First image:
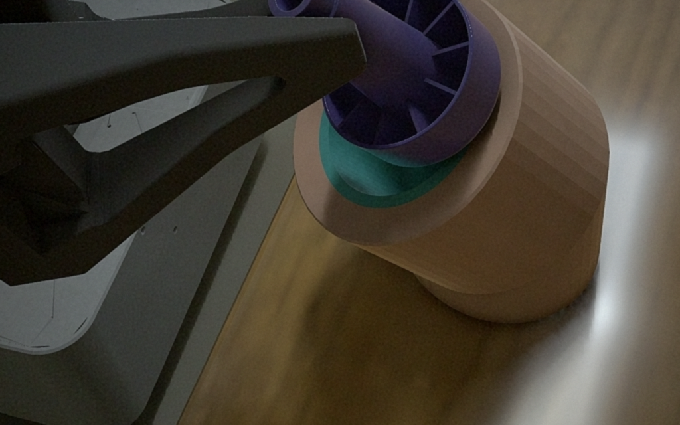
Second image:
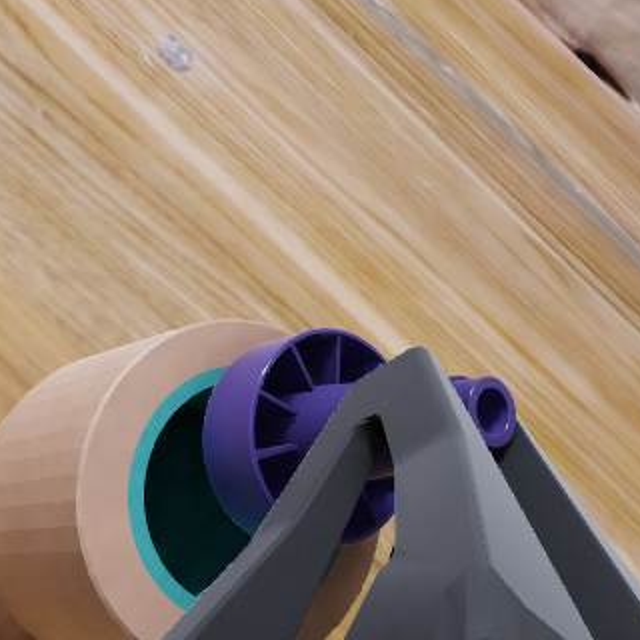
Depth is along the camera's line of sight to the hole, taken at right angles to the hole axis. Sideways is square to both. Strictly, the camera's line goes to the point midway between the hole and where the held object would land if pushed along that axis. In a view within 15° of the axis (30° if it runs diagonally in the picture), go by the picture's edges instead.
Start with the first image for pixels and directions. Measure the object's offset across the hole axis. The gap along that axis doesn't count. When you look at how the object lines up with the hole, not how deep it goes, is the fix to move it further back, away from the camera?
Yes

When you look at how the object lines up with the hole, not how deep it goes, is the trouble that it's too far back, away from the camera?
No

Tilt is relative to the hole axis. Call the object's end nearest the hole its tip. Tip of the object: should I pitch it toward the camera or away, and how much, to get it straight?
Toward, 4.3°

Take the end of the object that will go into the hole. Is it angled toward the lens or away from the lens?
Away from the lens

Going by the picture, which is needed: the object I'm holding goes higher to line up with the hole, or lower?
lower

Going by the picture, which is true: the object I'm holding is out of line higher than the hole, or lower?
higher
